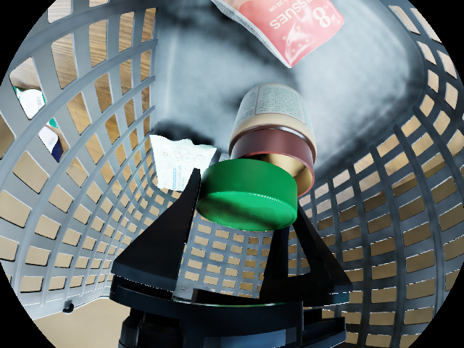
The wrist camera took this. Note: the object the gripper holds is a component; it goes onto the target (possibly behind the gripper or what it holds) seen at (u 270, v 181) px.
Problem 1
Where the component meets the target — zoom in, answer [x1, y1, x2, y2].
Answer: [140, 50, 350, 260]
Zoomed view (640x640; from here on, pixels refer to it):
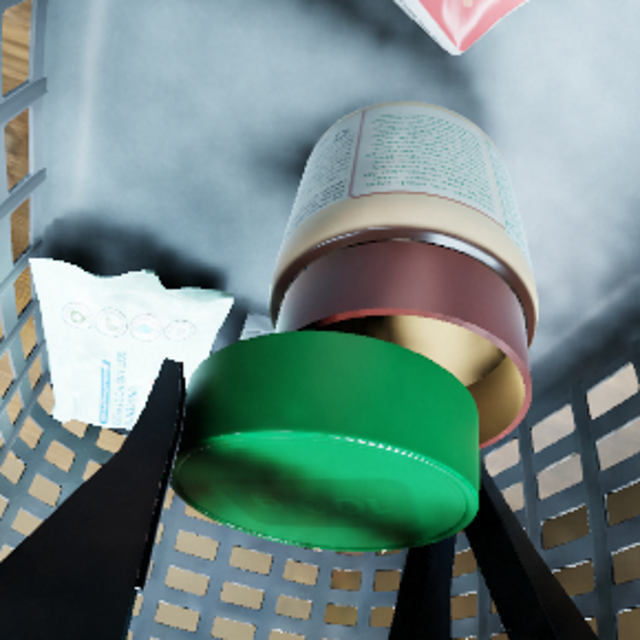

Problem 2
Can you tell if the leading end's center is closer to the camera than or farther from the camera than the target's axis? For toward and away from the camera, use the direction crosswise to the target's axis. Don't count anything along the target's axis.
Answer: Farther

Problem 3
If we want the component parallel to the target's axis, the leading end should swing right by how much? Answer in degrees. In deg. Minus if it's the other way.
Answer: 2

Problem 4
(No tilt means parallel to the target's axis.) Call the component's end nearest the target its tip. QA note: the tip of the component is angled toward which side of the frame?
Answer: Left
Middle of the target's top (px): [397, 400]
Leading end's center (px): [330, 424]
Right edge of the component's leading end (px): [474, 437]
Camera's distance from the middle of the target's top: 11.4 cm
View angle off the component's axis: 61°
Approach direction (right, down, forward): [0.19, -0.82, 0.55]
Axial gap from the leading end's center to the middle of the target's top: 3.6 mm
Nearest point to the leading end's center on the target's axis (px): [396, 414]
